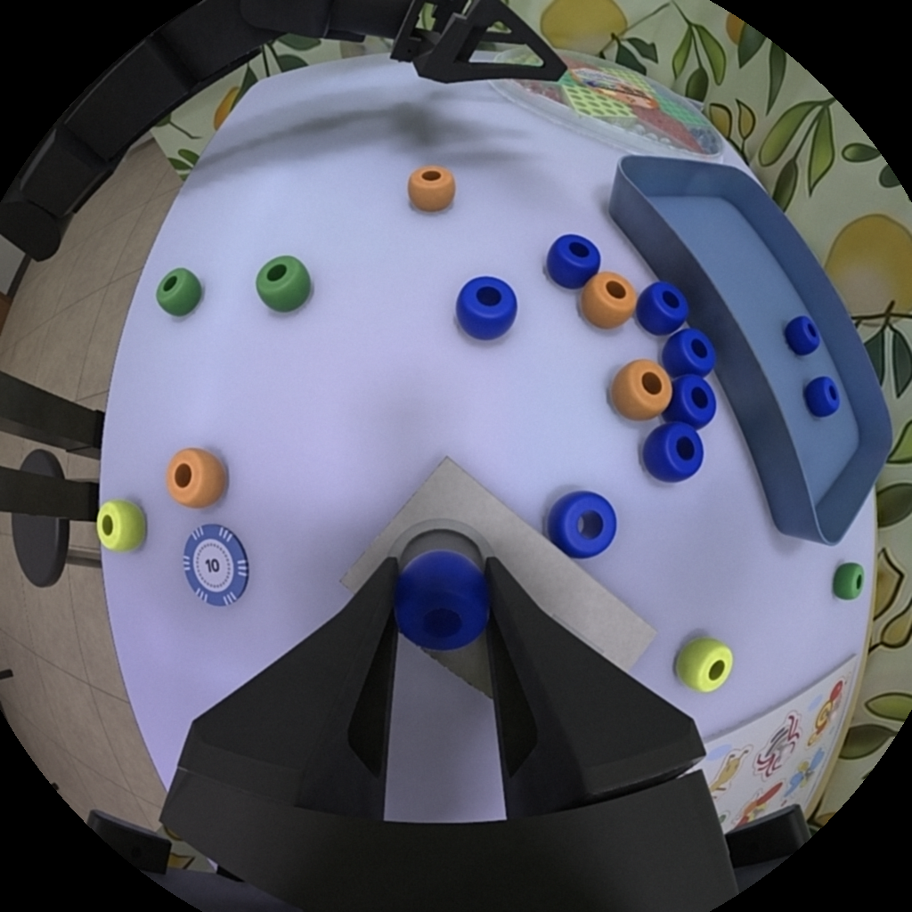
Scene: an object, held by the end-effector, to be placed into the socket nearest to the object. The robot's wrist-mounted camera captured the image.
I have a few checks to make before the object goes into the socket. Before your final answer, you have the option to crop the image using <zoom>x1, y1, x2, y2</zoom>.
<zoom>340, 480, 520, 660</zoom>
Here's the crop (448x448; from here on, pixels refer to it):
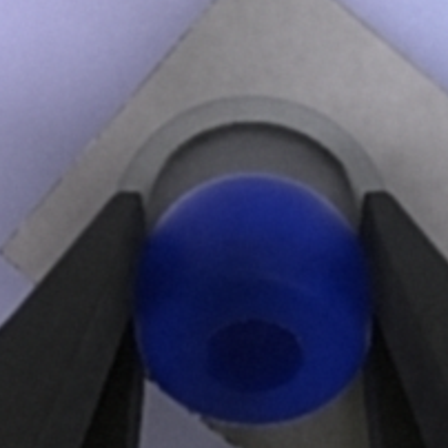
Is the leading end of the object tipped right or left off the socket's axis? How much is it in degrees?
0°
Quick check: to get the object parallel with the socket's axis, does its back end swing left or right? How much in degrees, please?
0°
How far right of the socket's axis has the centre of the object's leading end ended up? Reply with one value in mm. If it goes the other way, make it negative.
0.3
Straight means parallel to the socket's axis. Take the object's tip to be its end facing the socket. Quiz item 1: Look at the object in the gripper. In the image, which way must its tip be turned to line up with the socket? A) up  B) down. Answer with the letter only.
B
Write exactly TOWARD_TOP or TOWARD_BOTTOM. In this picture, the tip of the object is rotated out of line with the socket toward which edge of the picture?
TOWARD_TOP
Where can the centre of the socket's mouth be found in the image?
[251, 236]
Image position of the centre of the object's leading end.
[253, 249]
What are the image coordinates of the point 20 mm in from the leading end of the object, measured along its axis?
[253, 351]
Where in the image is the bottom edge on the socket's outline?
[251, 347]
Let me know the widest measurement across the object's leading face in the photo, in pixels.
192 px
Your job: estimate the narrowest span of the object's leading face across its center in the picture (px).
154 px
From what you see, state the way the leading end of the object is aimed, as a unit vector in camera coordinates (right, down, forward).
[-0.04, -0.26, 0.97]
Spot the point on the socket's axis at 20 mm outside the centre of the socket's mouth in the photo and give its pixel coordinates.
[250, 262]
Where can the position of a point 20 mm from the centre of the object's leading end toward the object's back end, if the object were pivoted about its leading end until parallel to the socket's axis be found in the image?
[252, 281]
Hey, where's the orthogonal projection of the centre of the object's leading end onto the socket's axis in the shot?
[251, 251]
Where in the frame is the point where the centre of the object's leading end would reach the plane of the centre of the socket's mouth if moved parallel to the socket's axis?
[253, 235]
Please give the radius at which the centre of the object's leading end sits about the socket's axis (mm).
0.3 mm
